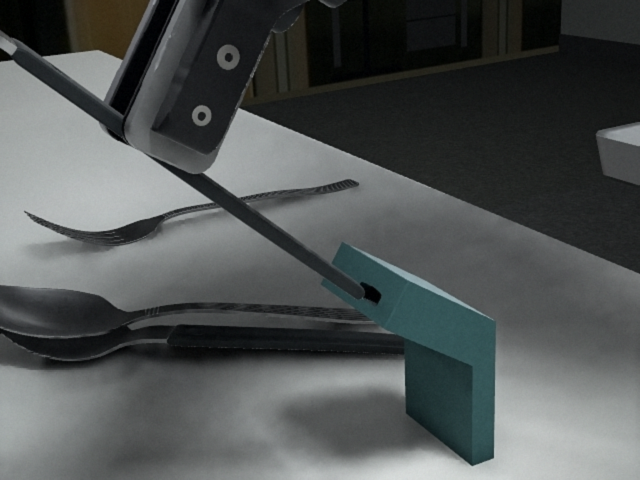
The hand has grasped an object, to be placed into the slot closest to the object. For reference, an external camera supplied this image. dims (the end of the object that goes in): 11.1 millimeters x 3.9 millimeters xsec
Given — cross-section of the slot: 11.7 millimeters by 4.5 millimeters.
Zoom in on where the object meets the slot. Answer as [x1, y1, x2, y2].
[230, 190, 410, 370]
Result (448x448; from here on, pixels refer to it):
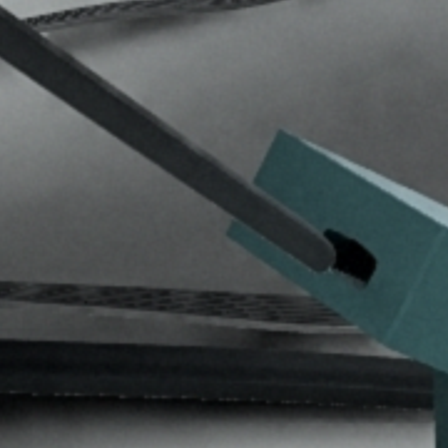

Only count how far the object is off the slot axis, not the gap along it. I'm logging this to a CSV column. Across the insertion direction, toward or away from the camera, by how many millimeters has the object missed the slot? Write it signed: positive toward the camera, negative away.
2

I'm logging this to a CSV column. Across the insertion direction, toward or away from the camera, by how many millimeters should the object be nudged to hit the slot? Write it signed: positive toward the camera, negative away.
-2

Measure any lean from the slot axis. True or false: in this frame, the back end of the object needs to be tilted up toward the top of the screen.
False

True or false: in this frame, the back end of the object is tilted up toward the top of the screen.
True

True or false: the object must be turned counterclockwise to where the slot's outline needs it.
True

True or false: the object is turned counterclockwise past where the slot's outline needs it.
False

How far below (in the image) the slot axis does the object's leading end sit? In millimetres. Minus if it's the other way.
1
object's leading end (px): (317, 250)
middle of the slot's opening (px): (345, 257)
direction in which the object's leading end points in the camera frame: [0.68, 0.49, 0.55]
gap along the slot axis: 5 mm
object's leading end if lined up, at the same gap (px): (310, 241)
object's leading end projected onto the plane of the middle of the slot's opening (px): (352, 265)
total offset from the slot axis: 2 mm
